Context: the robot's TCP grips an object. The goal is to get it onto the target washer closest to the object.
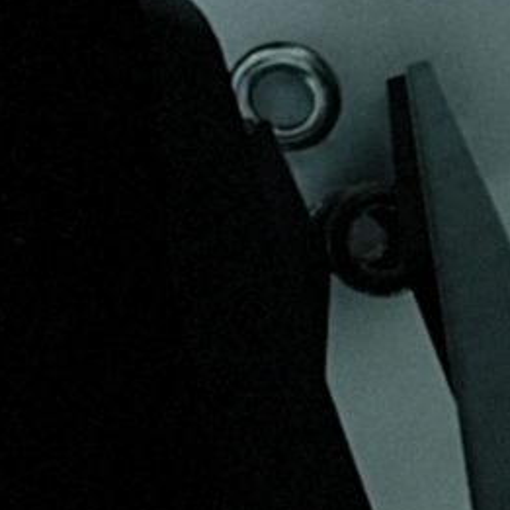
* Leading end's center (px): [383, 238]
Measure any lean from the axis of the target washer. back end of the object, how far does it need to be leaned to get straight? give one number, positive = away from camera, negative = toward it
+37°
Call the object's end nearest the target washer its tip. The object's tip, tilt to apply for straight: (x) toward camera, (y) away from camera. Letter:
x
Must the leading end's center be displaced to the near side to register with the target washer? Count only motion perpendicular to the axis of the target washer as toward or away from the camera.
No
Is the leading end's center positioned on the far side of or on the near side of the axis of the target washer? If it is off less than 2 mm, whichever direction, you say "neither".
Near side
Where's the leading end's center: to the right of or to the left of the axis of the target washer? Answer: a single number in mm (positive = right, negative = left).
5
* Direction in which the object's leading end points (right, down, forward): [0.13, 0.06, 0.99]
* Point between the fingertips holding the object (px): [358, 174]
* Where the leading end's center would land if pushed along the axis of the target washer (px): [386, 210]
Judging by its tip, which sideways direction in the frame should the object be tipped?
Left
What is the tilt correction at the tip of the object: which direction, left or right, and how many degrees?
Left, 11°
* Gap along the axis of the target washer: 9 mm
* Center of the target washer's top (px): [355, 237]
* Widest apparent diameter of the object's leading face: 117 px
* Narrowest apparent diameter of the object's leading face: 114 px
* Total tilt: 38 degrees
